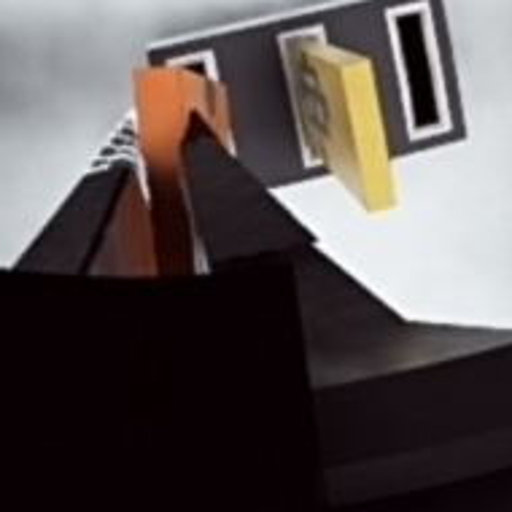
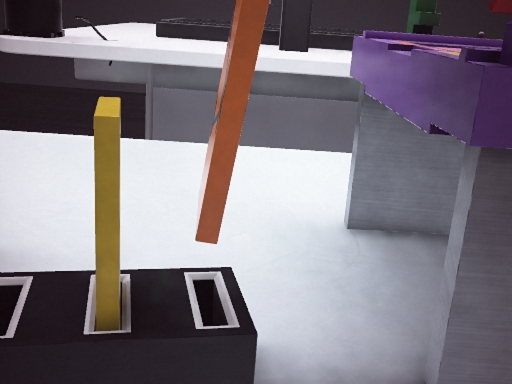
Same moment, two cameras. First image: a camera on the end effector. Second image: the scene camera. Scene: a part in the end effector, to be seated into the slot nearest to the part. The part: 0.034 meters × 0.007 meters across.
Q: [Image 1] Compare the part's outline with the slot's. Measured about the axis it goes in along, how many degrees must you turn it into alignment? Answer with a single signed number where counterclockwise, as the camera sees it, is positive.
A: +7.4 degrees
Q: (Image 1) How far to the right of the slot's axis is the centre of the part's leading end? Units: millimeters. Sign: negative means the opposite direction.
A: 2.3
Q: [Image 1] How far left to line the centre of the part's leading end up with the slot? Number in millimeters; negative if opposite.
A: 2.3
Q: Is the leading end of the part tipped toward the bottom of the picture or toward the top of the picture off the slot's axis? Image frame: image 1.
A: Down
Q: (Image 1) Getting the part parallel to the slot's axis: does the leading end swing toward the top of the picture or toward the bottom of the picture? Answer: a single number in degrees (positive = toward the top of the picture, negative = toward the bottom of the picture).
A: 8.6
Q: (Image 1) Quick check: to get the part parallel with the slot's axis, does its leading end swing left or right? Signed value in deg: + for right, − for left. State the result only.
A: -8.3
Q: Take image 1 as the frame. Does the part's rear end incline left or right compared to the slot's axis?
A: Left
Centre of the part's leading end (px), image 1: (217, 149)
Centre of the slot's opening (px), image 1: (204, 122)
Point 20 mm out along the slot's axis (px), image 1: (207, 135)
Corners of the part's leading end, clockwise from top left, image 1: (199, 86), (225, 83), (236, 212), (209, 214)
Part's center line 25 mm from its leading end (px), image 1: (208, 155)
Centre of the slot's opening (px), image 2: (209, 297)
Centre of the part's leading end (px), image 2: (207, 217)
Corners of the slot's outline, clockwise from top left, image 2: (189, 274), (216, 273), (233, 324), (200, 325)
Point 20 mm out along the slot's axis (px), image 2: (212, 244)
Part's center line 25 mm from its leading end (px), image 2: (220, 149)
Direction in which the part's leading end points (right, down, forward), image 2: [-0.21, 0.88, 0.43]
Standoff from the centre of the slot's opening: 28.9 mm
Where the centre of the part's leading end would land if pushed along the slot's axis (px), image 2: (203, 294)
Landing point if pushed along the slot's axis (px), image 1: (211, 130)
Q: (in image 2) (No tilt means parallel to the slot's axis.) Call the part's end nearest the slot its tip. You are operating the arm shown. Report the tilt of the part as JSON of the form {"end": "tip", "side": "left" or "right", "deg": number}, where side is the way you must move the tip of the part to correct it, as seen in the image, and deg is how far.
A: {"end": "tip", "side": "right", "deg": 7.7}
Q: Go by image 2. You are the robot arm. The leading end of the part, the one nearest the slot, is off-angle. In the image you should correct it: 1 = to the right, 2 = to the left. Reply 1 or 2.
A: 1
